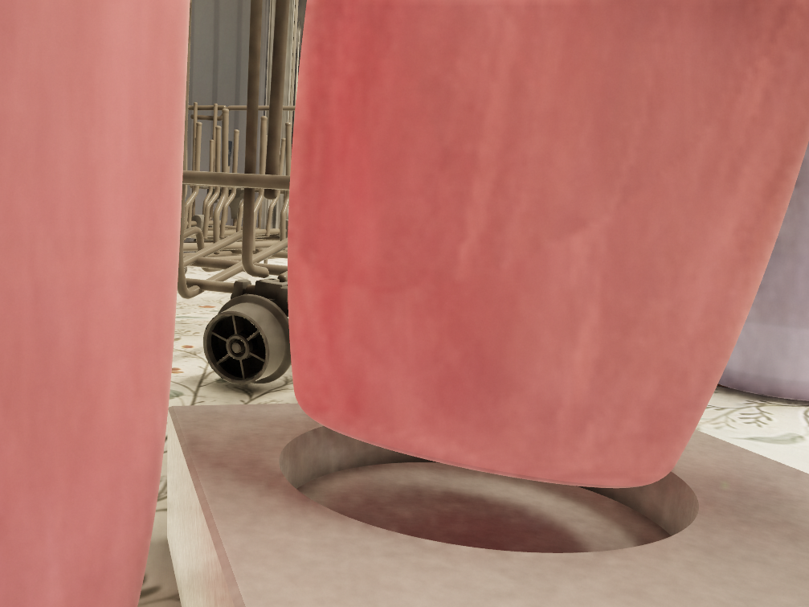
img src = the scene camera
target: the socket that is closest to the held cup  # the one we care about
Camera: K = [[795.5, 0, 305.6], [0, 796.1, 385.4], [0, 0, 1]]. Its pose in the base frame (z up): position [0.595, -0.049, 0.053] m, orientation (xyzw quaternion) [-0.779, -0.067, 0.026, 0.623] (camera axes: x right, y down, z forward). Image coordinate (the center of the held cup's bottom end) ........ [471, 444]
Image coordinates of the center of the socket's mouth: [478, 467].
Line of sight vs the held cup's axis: 83°
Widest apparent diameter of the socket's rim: 423 px
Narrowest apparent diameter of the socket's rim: 129 px

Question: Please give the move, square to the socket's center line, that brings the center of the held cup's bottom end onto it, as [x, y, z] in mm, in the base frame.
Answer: [1.7, 2.9, 0.0]
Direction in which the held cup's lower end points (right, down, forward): [-0.17, 0.98, 0.10]

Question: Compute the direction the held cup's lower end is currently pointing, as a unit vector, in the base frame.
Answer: [-0.11, -0.14, -0.98]

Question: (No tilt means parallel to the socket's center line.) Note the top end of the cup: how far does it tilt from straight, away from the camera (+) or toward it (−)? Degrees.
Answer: 9°

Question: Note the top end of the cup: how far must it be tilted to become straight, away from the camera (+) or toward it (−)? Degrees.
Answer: -9°
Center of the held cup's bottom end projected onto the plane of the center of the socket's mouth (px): [468, 472]

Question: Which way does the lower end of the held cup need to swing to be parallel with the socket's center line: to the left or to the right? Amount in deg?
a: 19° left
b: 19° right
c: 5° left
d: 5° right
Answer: d

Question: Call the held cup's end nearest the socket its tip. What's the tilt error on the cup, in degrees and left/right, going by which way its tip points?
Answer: 5° left

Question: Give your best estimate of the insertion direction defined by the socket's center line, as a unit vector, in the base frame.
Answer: [0.00, 0.00, -1.00]

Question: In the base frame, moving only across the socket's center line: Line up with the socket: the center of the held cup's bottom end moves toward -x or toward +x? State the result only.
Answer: +x
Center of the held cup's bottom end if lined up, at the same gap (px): [481, 440]

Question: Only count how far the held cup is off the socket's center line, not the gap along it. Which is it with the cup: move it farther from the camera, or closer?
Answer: Move it farther from the camera, 3 mm.

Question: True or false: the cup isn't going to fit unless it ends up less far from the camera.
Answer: False
